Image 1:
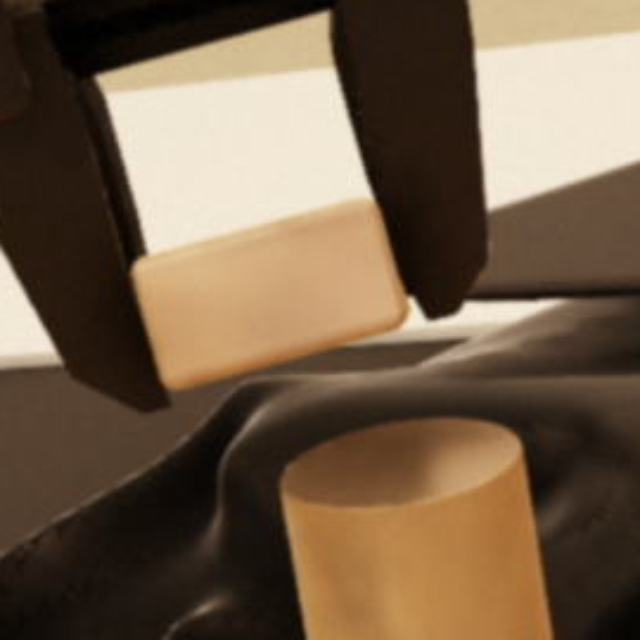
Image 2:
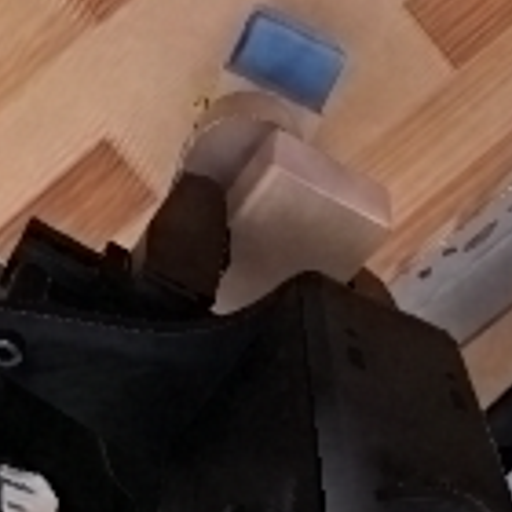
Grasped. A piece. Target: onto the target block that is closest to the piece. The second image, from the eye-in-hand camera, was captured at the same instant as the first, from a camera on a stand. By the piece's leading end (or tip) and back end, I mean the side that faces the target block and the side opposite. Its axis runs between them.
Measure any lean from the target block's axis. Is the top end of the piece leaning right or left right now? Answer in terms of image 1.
Left

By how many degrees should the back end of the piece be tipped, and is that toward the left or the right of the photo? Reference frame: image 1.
6°, toward the right.

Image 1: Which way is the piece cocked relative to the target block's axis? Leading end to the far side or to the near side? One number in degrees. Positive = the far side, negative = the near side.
-18

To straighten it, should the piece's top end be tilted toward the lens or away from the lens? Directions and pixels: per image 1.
Toward the lens, 18 degrees.

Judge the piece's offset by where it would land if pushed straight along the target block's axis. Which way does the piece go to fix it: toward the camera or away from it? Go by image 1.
Toward the camera, 9.8 mm.

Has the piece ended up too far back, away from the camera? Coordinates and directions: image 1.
Yes

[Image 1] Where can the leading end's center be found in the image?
(295, 354)

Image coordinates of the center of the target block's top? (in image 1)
(400, 461)

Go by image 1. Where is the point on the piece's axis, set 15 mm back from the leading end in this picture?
(262, 234)

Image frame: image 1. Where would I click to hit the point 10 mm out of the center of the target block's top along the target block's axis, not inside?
(387, 382)

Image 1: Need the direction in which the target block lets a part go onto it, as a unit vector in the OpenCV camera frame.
[0.16, 0.92, 0.36]

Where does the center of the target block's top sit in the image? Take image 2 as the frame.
(245, 176)

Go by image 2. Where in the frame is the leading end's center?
(260, 249)

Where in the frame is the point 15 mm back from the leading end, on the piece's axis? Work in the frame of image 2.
(255, 294)

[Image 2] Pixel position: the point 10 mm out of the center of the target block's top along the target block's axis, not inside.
(243, 189)

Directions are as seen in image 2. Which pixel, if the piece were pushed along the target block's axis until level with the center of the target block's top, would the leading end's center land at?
(261, 230)

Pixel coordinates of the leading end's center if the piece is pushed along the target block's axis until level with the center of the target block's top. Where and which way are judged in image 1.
(311, 448)

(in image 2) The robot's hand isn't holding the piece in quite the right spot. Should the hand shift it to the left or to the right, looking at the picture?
It should shift it to the left.
